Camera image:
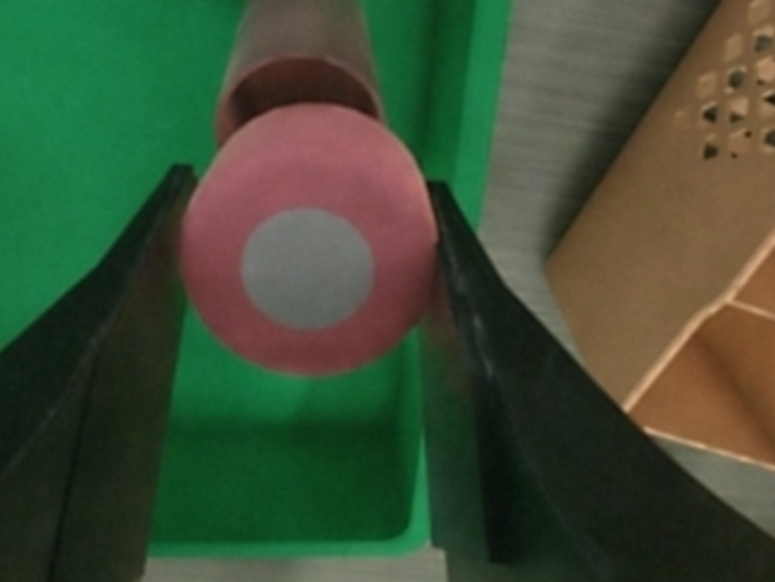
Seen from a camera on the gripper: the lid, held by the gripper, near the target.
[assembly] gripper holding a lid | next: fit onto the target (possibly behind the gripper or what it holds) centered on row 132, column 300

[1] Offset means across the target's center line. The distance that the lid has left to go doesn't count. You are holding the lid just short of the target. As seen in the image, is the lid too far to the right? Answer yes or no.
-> Yes

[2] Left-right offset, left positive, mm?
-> -3.2 mm

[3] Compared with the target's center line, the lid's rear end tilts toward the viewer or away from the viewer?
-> toward

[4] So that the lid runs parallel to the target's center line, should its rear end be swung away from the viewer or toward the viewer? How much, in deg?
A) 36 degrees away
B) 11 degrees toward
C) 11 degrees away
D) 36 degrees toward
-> C

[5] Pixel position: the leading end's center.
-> [314, 212]

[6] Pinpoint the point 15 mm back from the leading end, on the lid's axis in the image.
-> [310, 244]

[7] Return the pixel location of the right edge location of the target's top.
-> [387, 133]

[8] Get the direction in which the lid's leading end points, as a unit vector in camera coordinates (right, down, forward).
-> [0.02, -0.28, 0.96]

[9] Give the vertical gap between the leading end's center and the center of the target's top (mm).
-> 34.6

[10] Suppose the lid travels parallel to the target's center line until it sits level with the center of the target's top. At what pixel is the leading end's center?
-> [314, 133]
